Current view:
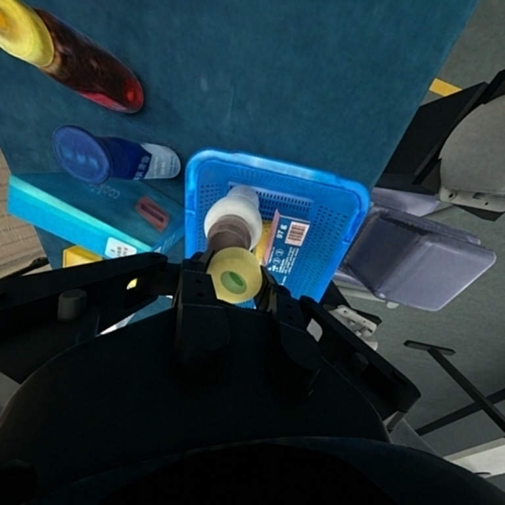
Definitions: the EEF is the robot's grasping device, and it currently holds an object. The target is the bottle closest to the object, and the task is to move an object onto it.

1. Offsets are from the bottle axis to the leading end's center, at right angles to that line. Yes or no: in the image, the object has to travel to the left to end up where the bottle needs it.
Yes
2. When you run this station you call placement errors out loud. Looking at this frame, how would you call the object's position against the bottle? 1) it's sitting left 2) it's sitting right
2
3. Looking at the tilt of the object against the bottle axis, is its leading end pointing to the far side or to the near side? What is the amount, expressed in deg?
1 deg to the far side
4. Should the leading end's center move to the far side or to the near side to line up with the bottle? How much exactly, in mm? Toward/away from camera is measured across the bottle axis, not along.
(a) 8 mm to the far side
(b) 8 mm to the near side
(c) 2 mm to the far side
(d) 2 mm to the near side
b
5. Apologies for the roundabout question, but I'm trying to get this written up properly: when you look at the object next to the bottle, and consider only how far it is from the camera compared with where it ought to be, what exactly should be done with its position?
Move it closer to the camera
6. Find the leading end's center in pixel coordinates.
(235, 269)
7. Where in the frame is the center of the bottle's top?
(226, 248)
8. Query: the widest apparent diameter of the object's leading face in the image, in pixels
50
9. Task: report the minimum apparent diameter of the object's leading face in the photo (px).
42
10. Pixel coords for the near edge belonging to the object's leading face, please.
(241, 247)
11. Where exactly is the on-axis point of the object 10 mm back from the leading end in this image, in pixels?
(234, 276)
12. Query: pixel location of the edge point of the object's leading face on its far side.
(229, 288)
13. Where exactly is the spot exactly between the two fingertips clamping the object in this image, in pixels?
(233, 269)
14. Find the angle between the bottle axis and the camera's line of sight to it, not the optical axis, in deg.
28
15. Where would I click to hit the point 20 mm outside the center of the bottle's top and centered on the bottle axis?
(222, 260)
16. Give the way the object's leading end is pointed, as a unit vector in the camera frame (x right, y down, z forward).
[-0.04, -0.46, 0.89]
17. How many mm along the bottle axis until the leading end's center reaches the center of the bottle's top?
15 mm
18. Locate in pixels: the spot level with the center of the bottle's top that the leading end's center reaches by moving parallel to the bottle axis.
(237, 259)
